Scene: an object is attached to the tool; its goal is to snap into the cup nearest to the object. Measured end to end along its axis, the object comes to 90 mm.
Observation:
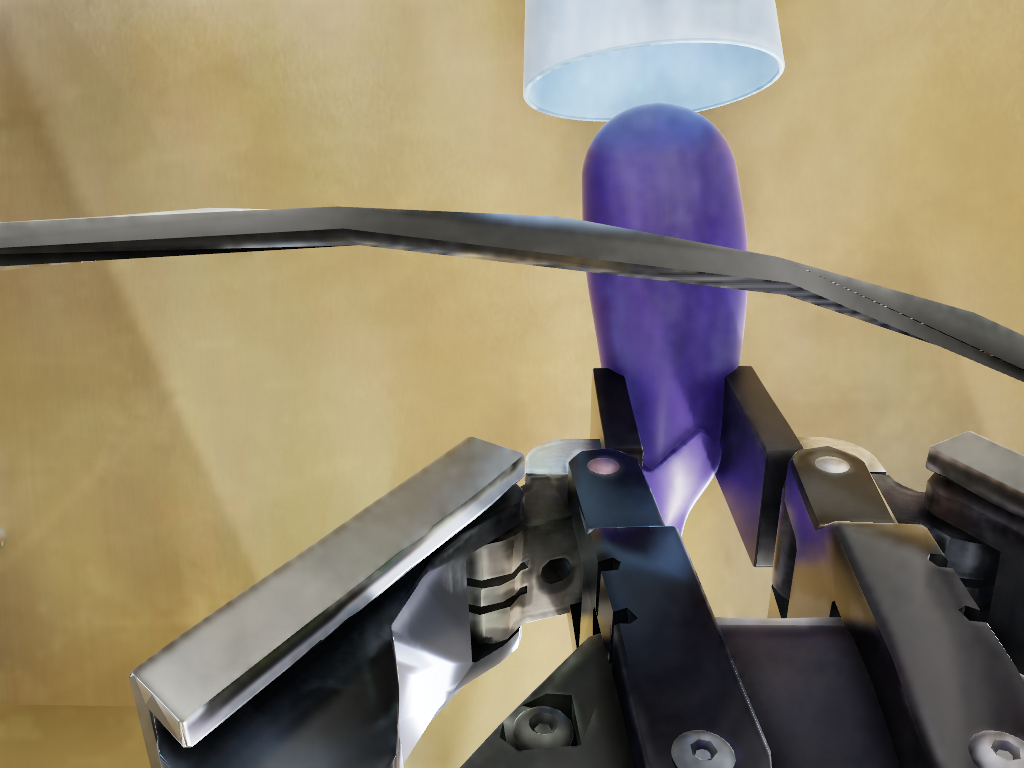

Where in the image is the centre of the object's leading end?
(651, 106)

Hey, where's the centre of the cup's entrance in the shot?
(651, 86)

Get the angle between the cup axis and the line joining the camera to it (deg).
74.1°

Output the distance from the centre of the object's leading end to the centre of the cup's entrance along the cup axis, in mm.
1.8 mm

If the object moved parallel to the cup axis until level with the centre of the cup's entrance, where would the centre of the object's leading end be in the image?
(650, 97)

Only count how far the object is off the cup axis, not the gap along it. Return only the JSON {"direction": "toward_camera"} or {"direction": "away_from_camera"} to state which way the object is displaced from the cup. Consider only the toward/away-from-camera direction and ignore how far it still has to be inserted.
{"direction": "away_from_camera"}

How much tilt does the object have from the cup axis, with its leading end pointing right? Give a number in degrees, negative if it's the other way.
-0.8

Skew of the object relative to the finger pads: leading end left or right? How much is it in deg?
left, 3.9°

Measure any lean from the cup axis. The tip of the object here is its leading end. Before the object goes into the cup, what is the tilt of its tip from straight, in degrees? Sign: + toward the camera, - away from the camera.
-3.6°
